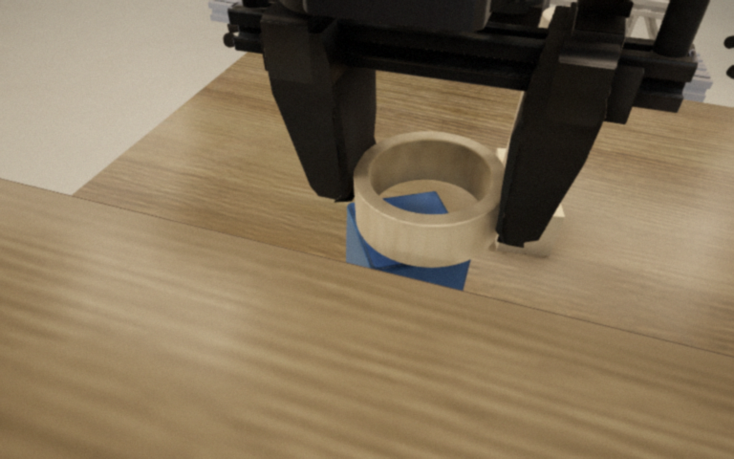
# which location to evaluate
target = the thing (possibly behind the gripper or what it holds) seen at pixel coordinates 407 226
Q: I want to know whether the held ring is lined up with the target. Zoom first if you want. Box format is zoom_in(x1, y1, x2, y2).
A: zoom_in(330, 70, 660, 400)
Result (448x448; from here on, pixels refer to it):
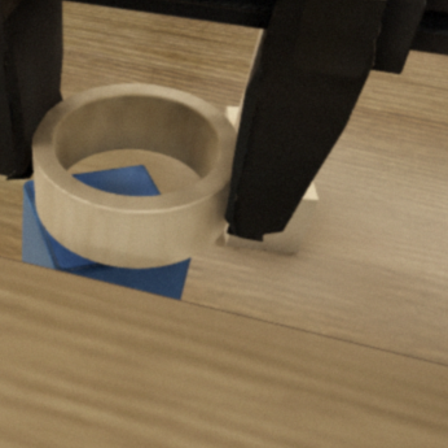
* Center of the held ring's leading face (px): (131, 197)
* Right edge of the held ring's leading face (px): (230, 206)
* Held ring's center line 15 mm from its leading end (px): (135, 140)
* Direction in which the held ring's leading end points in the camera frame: [0.03, 0.72, 0.69]
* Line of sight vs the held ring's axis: 48°
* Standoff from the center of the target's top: 3 mm
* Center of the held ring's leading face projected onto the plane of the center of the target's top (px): (130, 209)
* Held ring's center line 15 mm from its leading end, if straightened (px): (140, 139)

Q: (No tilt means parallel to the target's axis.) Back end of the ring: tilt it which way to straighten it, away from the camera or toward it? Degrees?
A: Away from the camera, 2°

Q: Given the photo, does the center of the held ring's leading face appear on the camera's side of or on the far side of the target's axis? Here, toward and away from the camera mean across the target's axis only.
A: Far side

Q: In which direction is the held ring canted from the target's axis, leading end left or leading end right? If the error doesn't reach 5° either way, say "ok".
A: ok
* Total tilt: 4°
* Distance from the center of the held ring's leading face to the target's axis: 6 mm
